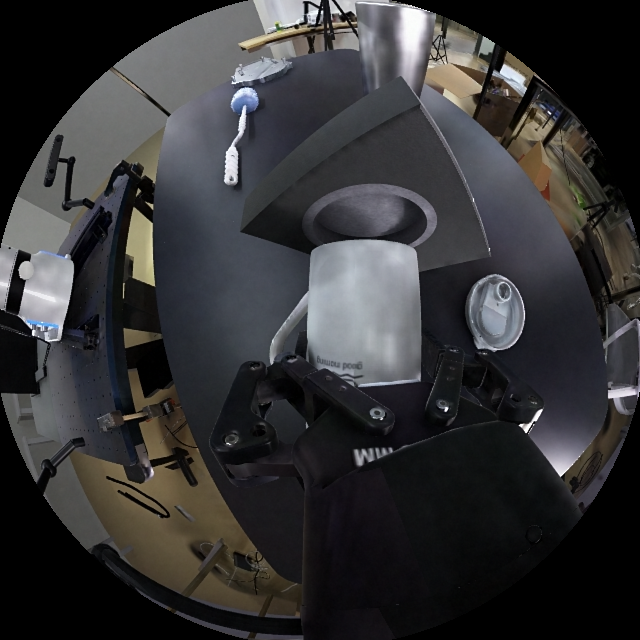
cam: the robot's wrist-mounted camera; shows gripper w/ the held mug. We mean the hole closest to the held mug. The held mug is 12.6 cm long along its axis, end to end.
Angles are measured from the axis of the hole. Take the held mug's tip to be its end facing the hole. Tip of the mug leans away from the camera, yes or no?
No

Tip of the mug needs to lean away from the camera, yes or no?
Yes

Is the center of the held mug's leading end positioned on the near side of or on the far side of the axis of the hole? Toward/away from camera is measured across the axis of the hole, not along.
far side

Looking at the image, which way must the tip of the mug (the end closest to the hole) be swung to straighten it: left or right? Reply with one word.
left

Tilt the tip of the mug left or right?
Left
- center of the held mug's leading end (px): (364, 251)
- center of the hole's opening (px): (371, 229)
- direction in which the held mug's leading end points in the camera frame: [-0.02, -0.99, -0.12]
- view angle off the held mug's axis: 79°
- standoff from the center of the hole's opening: 9.9 mm
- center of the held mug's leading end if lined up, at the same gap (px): (372, 242)
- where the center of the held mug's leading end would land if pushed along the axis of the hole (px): (363, 238)
